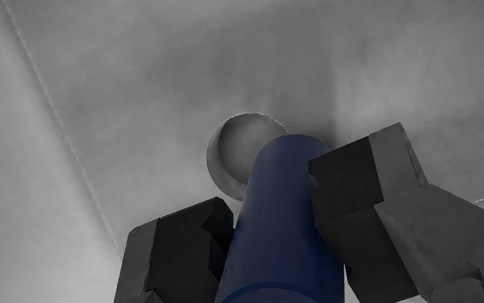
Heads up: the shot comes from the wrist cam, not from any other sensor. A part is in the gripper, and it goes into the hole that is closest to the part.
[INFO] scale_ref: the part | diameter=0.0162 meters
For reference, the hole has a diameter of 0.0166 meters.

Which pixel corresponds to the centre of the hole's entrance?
(250, 157)
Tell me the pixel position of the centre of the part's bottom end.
(296, 175)
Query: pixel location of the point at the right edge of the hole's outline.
(295, 158)
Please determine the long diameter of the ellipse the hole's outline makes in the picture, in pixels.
89 px
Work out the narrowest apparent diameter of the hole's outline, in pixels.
87 px
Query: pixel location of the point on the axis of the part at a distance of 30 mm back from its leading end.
(285, 261)
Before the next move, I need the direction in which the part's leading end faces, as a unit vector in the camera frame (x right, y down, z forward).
[0.06, -0.29, 0.95]
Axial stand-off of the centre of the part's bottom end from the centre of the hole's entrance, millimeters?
Hard to tell from nearly end-on: probably 0 to 9 mm. A side view would settle it.
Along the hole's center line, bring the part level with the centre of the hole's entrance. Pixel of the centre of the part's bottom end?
(298, 169)
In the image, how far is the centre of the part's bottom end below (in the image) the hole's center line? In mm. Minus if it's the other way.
2.2
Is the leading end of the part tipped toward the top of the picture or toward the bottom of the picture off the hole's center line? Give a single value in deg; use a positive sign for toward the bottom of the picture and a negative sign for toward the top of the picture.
-12.8
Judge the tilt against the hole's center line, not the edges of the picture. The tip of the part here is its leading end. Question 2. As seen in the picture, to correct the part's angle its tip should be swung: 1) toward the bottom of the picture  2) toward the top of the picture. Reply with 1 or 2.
1
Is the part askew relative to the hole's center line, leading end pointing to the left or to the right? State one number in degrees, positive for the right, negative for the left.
0.5
